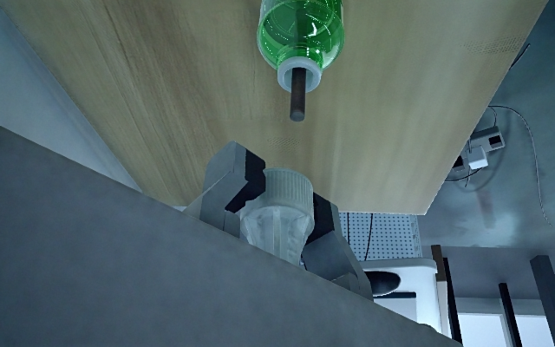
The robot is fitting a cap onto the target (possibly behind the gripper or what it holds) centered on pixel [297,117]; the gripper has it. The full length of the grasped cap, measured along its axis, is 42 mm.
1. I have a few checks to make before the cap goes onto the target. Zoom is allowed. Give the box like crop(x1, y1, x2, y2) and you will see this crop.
crop(160, 50, 390, 280)
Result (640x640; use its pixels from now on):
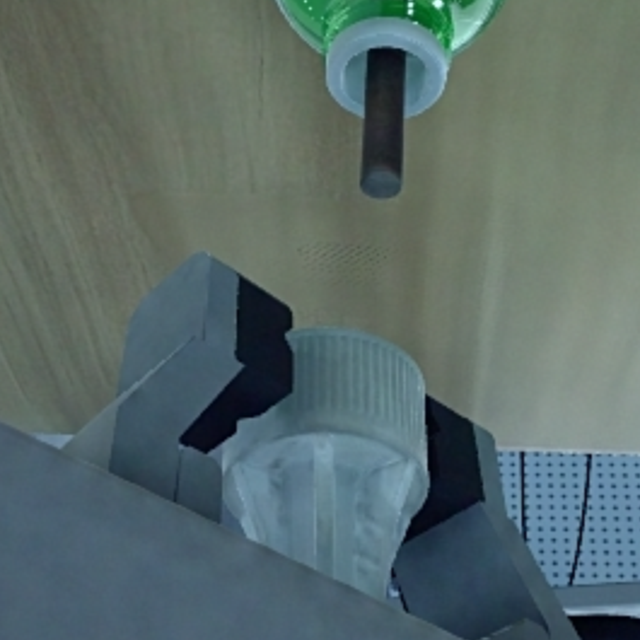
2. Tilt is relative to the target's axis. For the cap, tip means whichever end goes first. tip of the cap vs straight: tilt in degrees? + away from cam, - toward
+10.5°
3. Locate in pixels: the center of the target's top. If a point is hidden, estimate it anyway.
[381, 187]
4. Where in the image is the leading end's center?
[324, 391]
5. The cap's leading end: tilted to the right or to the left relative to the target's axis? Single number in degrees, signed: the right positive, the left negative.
-3.8
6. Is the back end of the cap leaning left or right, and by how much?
Right, 3.8°
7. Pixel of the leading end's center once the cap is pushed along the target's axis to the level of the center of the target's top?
[338, 188]
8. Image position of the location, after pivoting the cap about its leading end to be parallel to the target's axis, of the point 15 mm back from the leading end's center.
[317, 488]
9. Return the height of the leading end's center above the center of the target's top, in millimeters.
38 mm
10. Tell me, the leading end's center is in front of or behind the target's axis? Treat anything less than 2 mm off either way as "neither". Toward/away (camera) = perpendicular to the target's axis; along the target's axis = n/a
neither
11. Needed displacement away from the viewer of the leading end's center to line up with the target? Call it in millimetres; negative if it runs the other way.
-1
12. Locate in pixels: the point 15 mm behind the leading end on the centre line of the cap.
[325, 478]
